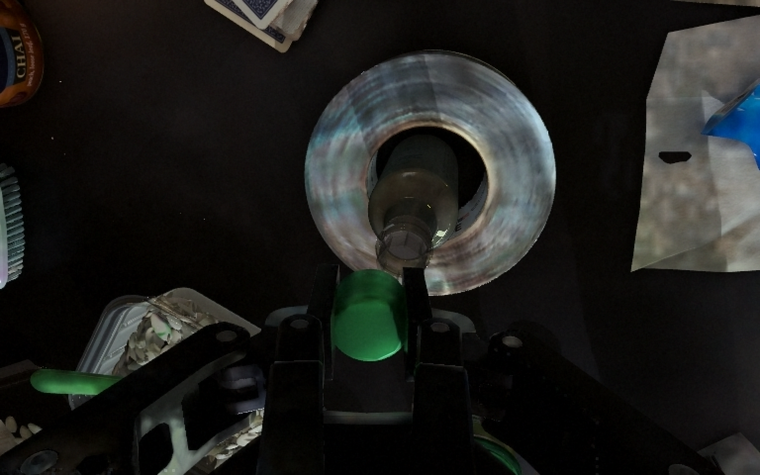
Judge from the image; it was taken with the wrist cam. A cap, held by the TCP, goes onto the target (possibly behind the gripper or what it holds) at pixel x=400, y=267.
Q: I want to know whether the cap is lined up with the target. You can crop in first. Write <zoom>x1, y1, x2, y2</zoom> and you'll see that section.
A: <zoom>280, 190, 460, 370</zoom>
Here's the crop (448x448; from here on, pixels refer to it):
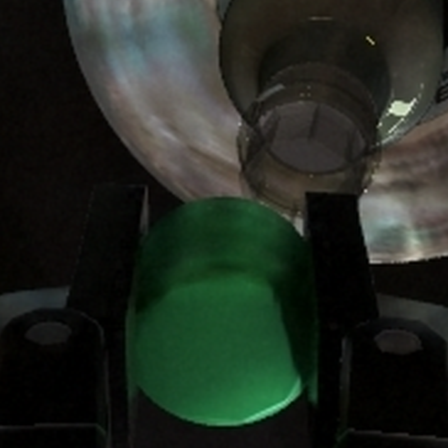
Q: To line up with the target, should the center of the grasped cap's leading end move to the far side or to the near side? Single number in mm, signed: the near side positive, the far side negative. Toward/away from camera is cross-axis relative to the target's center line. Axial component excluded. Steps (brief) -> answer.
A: Leading end at (223, 274), target at (298, 192)
Gap along the axis ≈ 34.0 mm
Pushed straight on, it lands at (255, 172)
Its miss has a component of 8.1 px to the near side
Scale that way ≈ 5.42 px/mm
Offset = 8.1 / 5.42 = 1.5 mm
Answer: -1.5
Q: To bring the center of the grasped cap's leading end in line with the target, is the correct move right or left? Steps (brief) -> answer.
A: Leading end at (223, 274), target at (298, 192)
Gap along the axis ≈ 34.0 mm
Pushed straight on, it lands at (255, 172)
Its miss has a component of 47.0 px left
Scale that way ≈ 6.05 px/mm
Offset = 47.0 / 6.05 = 7.8 mm
Answer: right
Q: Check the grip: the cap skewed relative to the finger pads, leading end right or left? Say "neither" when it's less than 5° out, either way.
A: neither
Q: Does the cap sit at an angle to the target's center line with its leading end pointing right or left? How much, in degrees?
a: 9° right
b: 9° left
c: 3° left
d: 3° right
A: b
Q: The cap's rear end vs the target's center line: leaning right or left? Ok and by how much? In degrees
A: right, 9°
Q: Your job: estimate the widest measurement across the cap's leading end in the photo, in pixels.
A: 179 px
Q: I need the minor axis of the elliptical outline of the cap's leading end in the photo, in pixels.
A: 152 px
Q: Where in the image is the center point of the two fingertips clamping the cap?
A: (225, 250)
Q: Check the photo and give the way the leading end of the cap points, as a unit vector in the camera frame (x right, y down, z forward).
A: [-0.01, -0.42, 0.91]
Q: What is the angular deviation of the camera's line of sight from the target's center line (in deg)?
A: 27°
